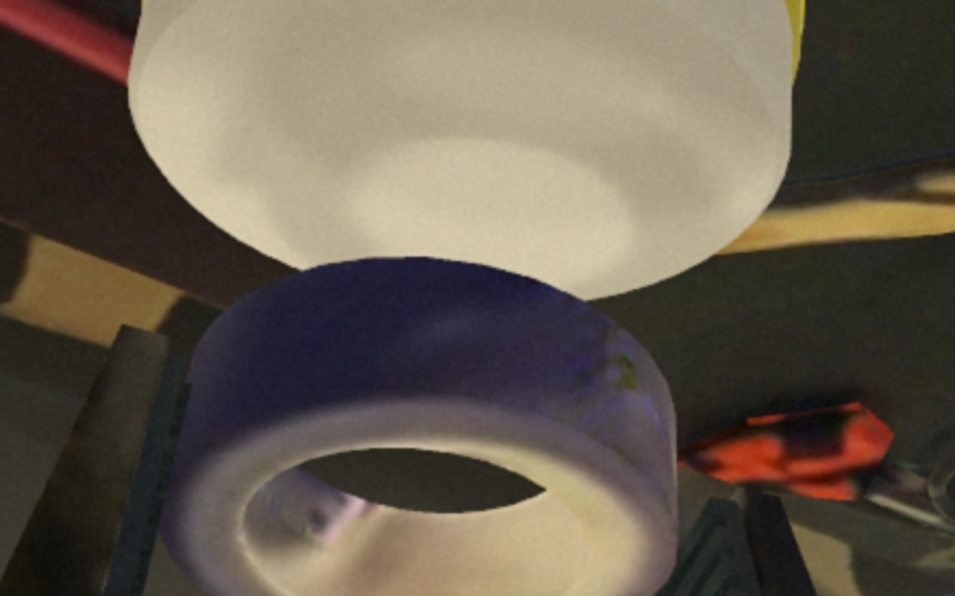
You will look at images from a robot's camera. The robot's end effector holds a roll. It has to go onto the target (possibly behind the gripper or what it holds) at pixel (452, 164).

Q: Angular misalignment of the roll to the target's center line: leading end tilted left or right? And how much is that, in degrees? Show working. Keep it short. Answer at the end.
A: Leading end at (427, 421)
10 mm back along its center line: (420, 495)
If it were straight, that would be at (418, 506)
The difference has a component of 1.2 px right
At about 9.2 px/mm, that's 1.2 / 9.2 = 0.1 mm
Its tail end leans asin(0.1 / 10) = 1° that way, so its leading end points left
So: left, 1 degree

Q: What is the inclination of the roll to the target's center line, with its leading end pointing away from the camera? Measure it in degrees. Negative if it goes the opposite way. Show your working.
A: If it were straight, the roll would be seen about 69° from end-on
It's seen about 53° from end-on
Its tail end leans 69 - 53 = 16° closer to the camera, so its leading end points farther from the camera
So: 16

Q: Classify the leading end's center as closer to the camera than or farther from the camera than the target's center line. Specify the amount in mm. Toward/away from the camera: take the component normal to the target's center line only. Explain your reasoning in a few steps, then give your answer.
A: Leading end at (427, 421), target at (452, 164)
Gap along the axis ≈ 29.7 mm
Pushed straight on, it lands at (454, 192)
Its miss has a component of 27.7 px farther from the camera
Scale that way ≈ 4.51 px/mm
Offset = 27.7 / 4.51 = 6.1 mm
So: farther, 6.1 mm
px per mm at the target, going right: 8.7
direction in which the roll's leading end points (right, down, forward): [0.09, -0.80, 0.59]
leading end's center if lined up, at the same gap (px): (424, 400)
